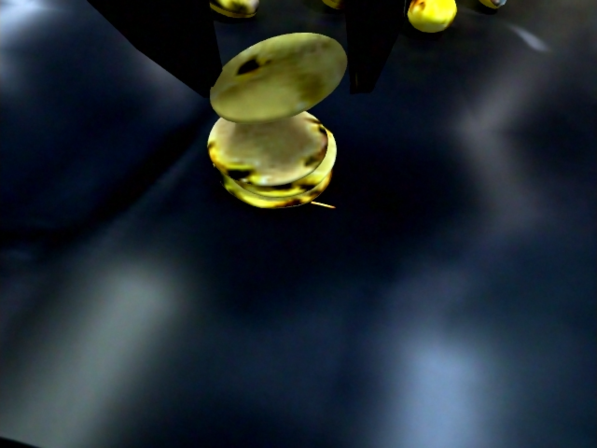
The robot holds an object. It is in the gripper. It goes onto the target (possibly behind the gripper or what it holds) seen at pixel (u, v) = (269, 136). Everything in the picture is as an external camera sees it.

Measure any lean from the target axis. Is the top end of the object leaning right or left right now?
Left

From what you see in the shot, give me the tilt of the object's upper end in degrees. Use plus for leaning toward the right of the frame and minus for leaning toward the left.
-17°

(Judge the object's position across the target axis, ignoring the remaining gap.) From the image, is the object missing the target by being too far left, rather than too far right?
No

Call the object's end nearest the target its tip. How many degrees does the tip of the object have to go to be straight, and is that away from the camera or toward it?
3°, away from the camera

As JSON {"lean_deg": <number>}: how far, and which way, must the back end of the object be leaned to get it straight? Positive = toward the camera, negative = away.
{"lean_deg": 3}

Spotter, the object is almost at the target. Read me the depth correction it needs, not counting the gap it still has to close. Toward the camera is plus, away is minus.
+1.0 mm

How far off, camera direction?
1.0 mm too far from the camera.

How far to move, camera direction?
1.0 mm toward the camera.
